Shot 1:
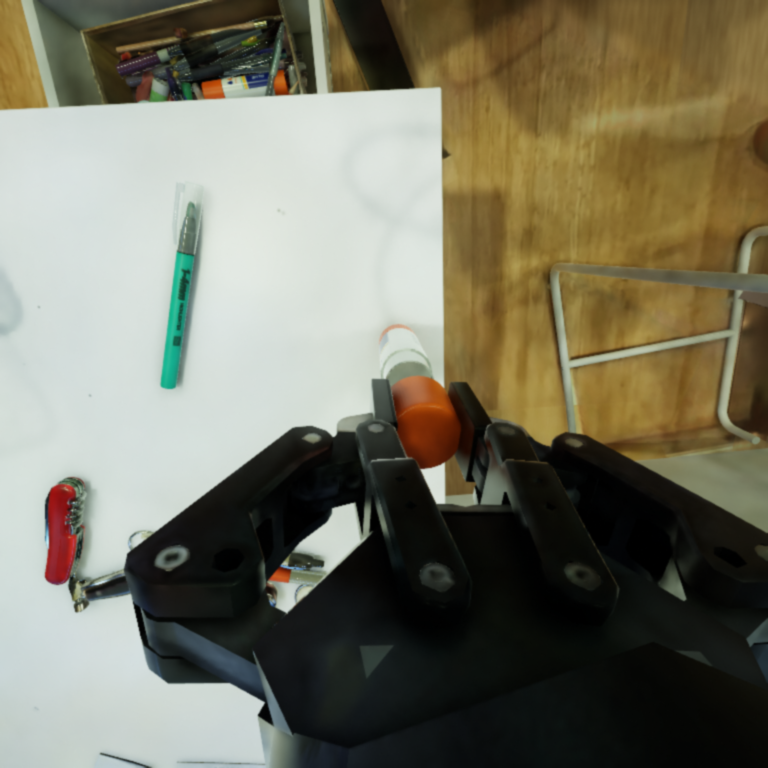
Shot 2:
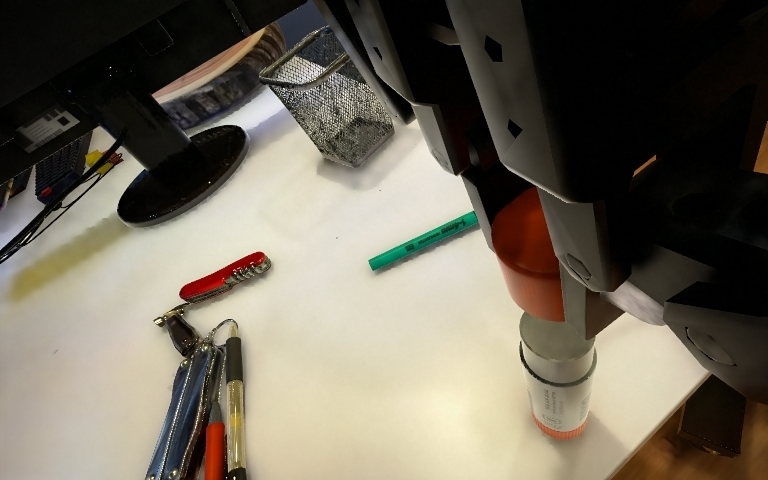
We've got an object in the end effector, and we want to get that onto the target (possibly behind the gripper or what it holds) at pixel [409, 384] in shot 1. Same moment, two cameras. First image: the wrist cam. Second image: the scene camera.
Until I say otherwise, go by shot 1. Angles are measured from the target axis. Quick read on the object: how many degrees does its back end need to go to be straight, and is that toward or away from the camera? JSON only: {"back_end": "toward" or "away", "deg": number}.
{"back_end": "toward", "deg": 6}
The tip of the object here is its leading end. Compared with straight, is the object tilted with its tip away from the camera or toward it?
It's tilted with its tip toward the camera.
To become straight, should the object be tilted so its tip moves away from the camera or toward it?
It should be tilted so its tip moves away from the camera.
